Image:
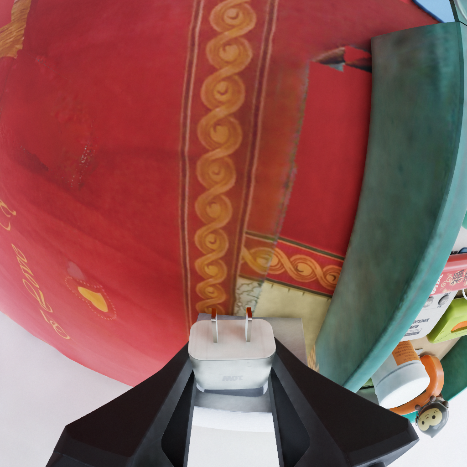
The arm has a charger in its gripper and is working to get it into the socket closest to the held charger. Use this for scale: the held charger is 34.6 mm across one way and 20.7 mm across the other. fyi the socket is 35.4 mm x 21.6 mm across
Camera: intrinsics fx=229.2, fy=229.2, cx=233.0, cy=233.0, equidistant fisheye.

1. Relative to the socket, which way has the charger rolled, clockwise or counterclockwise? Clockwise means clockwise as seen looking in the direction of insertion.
Counterclockwise
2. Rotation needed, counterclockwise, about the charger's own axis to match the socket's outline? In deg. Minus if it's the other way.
-8
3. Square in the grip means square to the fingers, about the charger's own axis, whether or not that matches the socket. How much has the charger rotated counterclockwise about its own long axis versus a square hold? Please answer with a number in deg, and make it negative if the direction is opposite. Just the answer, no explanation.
1
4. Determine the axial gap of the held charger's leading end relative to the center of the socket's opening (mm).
2.0 mm
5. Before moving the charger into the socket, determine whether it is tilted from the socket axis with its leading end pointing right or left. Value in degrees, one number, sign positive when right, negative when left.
-1
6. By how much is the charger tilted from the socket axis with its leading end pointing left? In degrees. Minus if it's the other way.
1
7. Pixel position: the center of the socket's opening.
[232, 376]
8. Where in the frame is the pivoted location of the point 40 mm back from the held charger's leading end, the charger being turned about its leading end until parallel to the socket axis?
[229, 325]
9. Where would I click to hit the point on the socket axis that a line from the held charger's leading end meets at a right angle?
[232, 374]
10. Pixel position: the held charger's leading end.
[231, 372]
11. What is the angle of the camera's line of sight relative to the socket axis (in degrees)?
25°
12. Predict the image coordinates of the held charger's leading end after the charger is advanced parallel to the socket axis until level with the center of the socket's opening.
[231, 373]
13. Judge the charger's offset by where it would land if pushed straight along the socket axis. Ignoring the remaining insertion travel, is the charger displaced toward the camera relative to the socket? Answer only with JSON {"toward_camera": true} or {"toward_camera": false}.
{"toward_camera": false}
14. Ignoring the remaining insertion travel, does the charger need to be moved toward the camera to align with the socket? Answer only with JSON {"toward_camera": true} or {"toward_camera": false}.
{"toward_camera": true}
